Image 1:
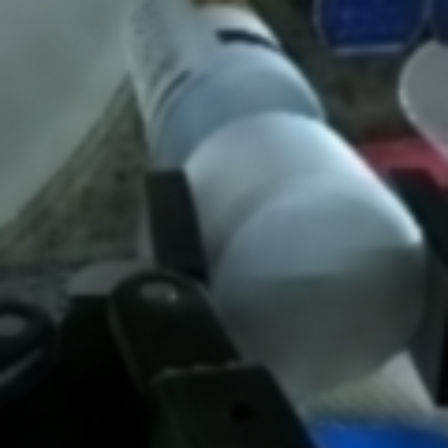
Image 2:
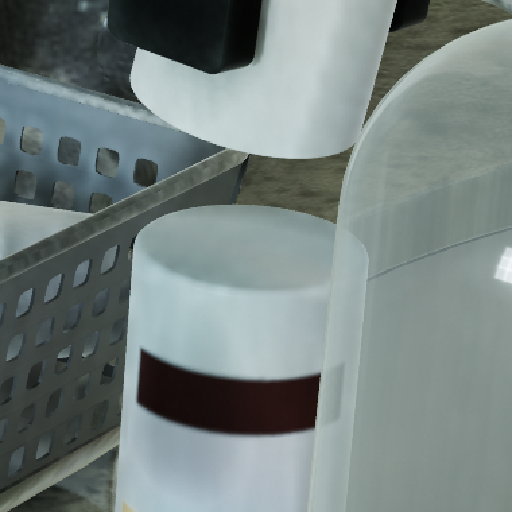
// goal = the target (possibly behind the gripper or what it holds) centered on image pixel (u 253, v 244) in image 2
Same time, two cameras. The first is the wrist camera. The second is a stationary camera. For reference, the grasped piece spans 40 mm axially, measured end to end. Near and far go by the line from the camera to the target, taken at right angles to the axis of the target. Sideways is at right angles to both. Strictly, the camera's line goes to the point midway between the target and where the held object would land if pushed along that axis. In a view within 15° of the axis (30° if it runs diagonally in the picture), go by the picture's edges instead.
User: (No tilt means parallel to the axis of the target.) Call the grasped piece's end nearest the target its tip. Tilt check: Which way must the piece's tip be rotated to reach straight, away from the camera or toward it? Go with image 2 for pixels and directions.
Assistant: The tip must be rotated 3° toward the camera.
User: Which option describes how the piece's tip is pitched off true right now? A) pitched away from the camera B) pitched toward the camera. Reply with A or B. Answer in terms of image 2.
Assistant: A
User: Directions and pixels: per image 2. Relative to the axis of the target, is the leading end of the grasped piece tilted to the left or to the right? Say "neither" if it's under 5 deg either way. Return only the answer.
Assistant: left
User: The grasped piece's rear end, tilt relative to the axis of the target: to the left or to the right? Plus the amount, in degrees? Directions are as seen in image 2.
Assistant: right, 9 deg
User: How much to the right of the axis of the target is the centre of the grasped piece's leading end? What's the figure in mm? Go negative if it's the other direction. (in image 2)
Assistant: -3
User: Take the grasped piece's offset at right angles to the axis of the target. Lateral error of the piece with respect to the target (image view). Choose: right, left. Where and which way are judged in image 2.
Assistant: Left
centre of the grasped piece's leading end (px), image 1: (269, 206)
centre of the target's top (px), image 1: (240, 147)
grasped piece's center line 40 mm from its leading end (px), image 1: (314, 290)
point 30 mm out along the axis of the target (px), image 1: (272, 216)
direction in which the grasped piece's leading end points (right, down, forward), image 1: [-0.02, -0.23, 0.97]
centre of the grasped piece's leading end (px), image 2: (245, 104)
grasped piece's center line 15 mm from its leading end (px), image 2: (270, 9)
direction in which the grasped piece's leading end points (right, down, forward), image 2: [-0.22, 0.88, 0.43]
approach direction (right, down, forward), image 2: [-0.07, 0.92, 0.38]
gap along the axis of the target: 21 mm
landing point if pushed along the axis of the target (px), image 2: (234, 242)
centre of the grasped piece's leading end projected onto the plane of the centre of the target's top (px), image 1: (247, 158)
